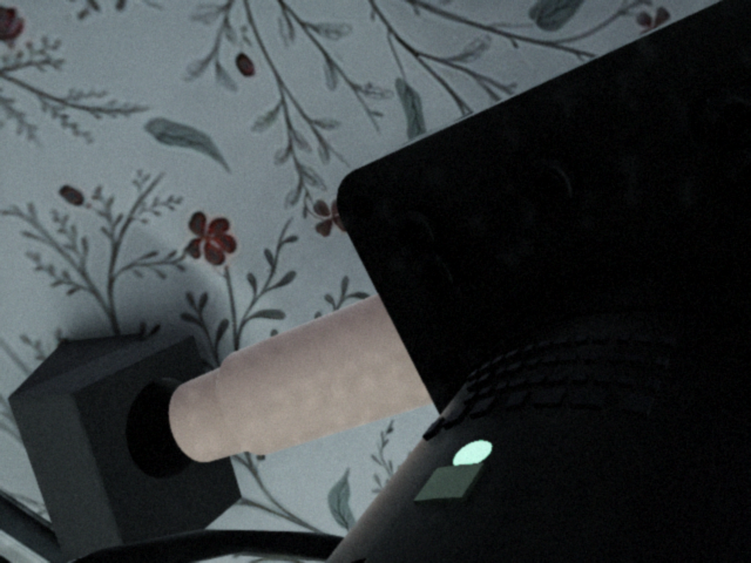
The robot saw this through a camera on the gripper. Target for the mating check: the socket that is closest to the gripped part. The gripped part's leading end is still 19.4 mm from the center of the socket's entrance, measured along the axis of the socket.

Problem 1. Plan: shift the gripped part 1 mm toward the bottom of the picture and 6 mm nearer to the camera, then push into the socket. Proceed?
No. That move goes the wrong way. Swing the gripped part's back end 14° toward the bottom of the picture and 6° nearer to the camera, pivoting on its leading end. Move the gripped part 1 mm toward the bottom of the picture and 6 mm further from the camera. Then guide it straight in.
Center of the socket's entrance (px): (166, 427)
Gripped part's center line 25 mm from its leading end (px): (262, 398)
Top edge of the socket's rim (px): (168, 377)
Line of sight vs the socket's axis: 42°
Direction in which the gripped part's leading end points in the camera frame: [-0.87, 0.35, 0.35]
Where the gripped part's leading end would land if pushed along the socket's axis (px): (151, 423)
